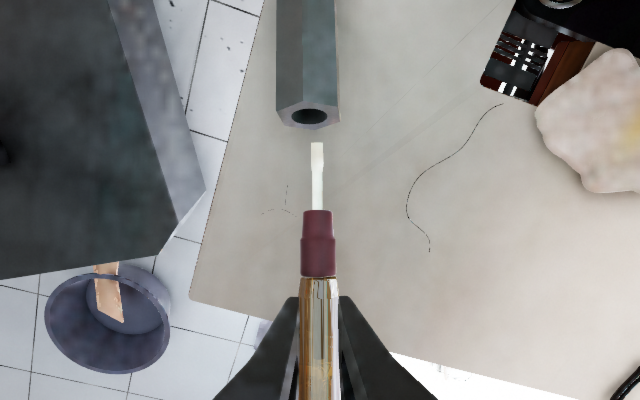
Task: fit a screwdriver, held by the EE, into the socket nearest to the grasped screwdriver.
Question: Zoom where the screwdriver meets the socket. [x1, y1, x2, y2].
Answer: [180, 20, 440, 280]
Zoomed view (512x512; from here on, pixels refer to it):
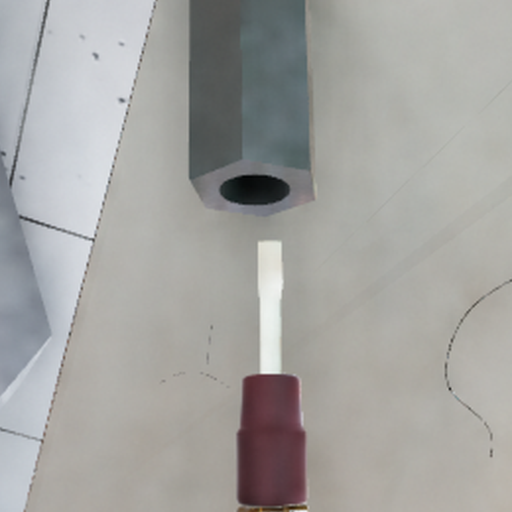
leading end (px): (269, 242)
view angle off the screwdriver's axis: 73°
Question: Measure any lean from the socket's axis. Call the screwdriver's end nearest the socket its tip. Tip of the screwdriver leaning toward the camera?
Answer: Yes
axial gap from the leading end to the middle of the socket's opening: 10.5 mm
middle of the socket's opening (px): (254, 190)
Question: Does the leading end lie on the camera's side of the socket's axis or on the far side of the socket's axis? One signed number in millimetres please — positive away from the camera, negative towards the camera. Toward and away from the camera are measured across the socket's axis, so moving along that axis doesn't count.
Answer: -3.2
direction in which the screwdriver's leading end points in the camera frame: [-0.01, -0.99, 0.13]
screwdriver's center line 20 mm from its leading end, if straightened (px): (271, 362)
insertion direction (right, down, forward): [-0.02, -0.98, 0.21]
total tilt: 5°
